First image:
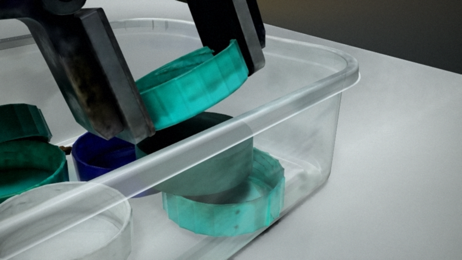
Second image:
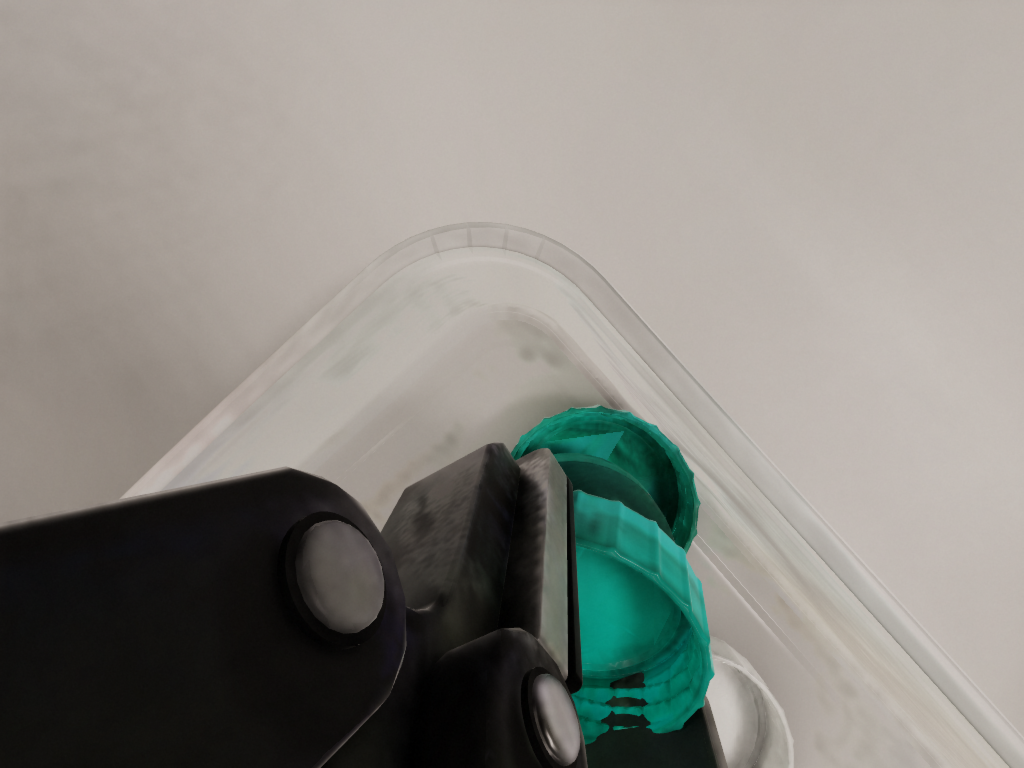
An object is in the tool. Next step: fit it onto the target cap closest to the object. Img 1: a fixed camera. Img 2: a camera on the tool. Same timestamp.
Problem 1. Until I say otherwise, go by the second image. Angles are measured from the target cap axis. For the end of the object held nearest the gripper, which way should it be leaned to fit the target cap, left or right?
right
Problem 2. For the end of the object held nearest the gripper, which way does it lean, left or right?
left
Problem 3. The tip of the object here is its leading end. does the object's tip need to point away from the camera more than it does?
yes
